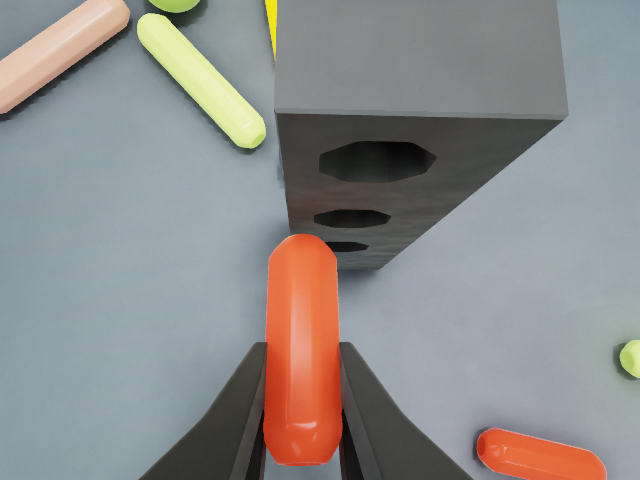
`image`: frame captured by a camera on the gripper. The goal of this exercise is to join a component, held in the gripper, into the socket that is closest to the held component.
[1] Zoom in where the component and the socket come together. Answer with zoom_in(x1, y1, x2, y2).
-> zoom_in(110, 130, 460, 480)
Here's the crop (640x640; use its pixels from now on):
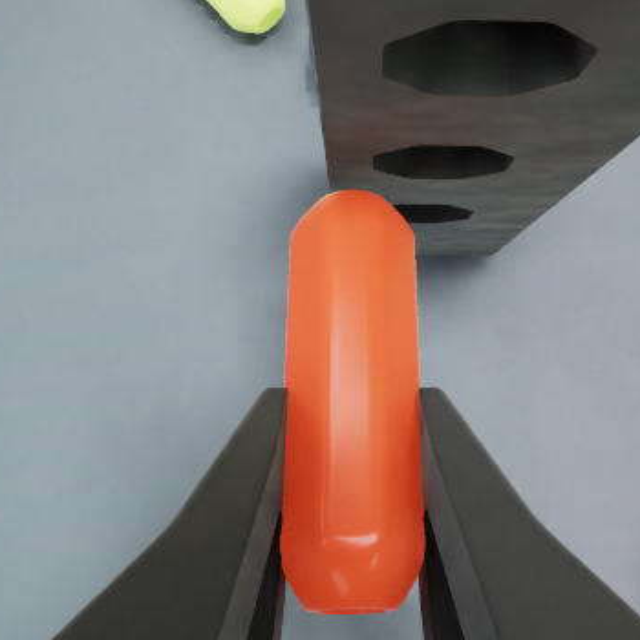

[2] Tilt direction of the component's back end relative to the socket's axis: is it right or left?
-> right

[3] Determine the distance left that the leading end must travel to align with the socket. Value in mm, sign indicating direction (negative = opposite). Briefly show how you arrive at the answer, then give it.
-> Leading end at [352, 207], socket at [441, 163]
Gap along the axis ≈ 6.9 mm
Pushed straight in, it lands at [353, 162]
Its miss has a component of 88.4 px left
Scale that way ≈ 6.59 px/mm
Offset = 88.4 / 6.59 = 13.4 mm
Answer: -13.4

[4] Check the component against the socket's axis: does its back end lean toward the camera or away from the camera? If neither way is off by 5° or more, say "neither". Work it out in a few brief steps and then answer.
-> If it were straight, the component would be seen about 79° from end-on
It's seen about 61° from end-on
Its back end leans 79 - 61 = 18° toward the camera, so its leading end points away from the camera
Answer: toward
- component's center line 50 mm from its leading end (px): [352, 569]
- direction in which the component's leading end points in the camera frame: [-0.02, -0.87, 0.50]
